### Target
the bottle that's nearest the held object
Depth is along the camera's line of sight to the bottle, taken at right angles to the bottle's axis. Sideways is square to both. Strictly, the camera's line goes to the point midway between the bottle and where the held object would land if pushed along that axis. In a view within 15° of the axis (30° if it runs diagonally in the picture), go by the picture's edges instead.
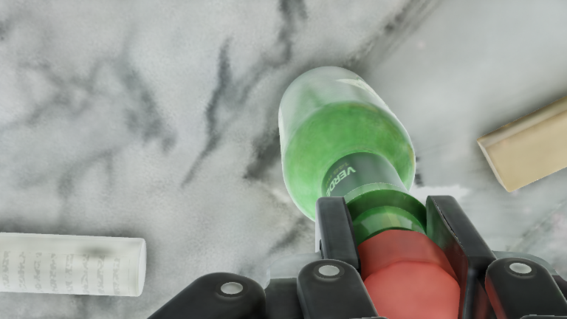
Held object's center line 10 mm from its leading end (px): (404, 297)
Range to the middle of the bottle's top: 15.8 cm
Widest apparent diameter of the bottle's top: 87 px
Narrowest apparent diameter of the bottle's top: 78 px
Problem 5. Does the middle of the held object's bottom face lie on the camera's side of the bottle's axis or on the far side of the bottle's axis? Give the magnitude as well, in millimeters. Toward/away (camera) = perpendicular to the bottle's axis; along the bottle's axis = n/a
0 mm
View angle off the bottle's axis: 28°
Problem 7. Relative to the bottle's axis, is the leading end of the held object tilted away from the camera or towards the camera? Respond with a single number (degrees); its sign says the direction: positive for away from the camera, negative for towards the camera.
-3
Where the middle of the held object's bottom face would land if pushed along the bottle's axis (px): (393, 268)
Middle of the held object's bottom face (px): (395, 274)
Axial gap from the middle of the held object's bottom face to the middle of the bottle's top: 3 mm
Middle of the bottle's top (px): (393, 267)
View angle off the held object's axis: 31°
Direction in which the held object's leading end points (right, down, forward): [-0.03, -0.33, 0.94]
